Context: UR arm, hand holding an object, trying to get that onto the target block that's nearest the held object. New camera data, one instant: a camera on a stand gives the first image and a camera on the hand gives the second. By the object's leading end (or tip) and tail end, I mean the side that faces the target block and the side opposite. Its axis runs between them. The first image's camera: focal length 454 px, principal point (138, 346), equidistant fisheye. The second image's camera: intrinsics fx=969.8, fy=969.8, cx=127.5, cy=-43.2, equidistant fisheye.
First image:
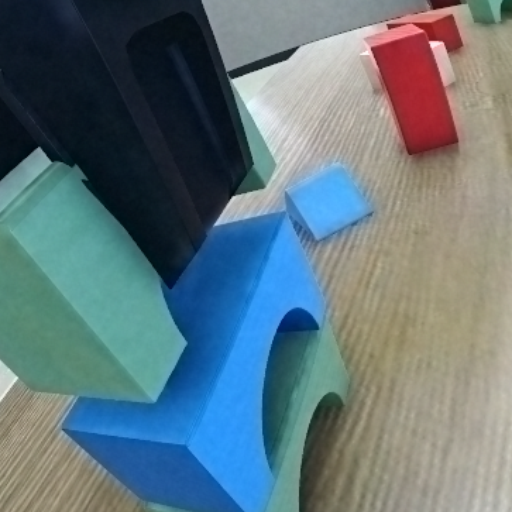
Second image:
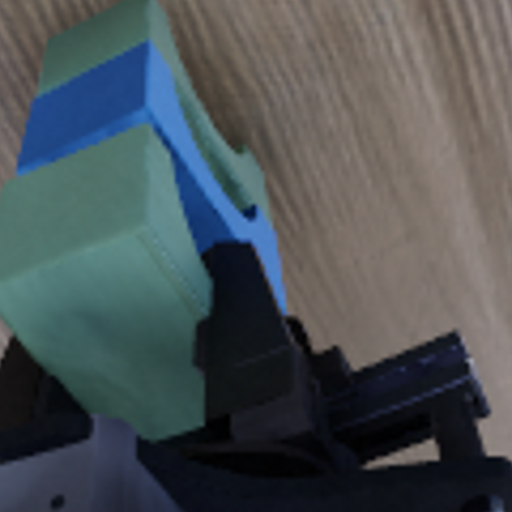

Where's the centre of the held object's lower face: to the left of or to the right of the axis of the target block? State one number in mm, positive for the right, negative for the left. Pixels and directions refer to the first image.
1.8
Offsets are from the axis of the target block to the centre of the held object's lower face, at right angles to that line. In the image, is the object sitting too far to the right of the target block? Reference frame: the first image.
Yes
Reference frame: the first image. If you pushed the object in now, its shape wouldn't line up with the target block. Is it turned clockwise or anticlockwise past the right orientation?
It's turned clockwise past it.
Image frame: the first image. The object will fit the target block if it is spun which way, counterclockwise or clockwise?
counterclockwise
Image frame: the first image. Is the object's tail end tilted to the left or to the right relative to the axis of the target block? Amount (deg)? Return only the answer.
left, 1°
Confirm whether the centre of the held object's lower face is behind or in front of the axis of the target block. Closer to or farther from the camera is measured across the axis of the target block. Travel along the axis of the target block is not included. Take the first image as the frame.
behind
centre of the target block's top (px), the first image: (182, 306)
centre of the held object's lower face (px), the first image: (167, 266)
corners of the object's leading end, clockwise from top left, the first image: (172, 195), (278, 165), (156, 405), (32, 393)
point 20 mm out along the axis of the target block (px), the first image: (126, 225)
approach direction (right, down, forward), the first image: [0.53, 0.67, 0.52]
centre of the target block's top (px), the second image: (157, 250)
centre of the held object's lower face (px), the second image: (154, 269)
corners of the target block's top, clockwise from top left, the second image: (10, 171), (148, 105), (290, 316), (165, 367)
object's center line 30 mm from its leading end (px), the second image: (151, 383)
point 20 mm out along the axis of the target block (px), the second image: (156, 317)
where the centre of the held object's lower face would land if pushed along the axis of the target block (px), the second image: (154, 241)
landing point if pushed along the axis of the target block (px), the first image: (189, 299)
